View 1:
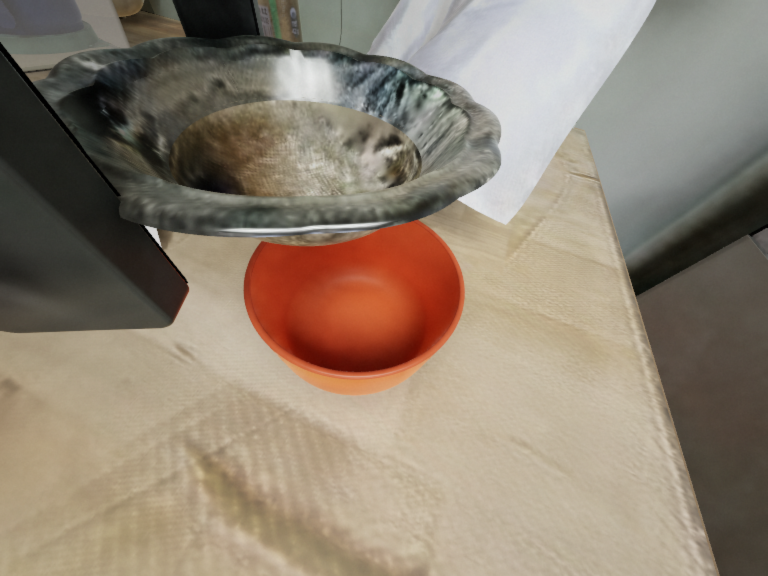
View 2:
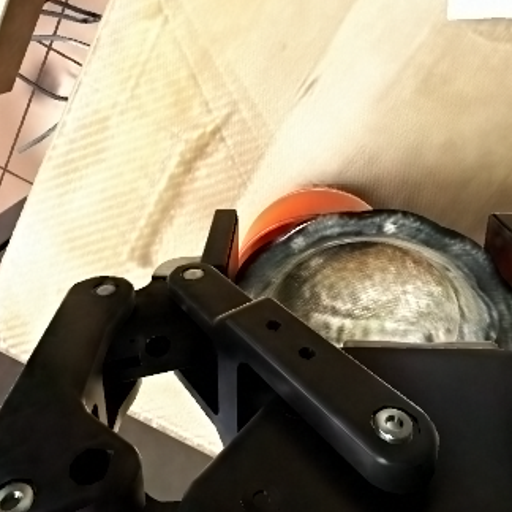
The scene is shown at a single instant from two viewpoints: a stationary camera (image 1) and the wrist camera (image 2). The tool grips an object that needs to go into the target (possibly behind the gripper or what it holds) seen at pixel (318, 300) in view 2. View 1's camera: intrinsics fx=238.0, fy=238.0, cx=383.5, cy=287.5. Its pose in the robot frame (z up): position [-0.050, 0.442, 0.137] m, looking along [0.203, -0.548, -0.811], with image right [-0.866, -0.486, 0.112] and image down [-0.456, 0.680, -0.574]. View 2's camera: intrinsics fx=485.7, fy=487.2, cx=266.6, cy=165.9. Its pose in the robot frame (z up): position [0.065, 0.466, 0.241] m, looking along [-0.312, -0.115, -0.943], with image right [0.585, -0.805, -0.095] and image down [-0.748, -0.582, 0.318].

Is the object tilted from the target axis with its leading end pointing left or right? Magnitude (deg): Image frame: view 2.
0 degrees
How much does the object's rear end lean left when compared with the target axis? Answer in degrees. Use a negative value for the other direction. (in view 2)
0
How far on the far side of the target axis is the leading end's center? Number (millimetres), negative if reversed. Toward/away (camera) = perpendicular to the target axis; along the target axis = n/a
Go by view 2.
-12
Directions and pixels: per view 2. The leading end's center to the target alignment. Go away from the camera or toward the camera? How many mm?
12 mm away
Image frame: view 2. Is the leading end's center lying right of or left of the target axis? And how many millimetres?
15 mm right
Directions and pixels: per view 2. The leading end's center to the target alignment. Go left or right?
Left
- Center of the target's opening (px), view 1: (360, 268)
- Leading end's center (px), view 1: (316, 202)
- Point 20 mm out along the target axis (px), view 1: (362, 222)
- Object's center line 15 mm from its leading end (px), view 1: (310, 152)
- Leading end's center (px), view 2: (358, 296)
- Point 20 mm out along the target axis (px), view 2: (319, 332)
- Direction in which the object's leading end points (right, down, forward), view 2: [0.09, -0.32, 0.94]
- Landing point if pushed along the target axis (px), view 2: (355, 272)
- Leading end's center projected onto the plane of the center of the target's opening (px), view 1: (321, 240)
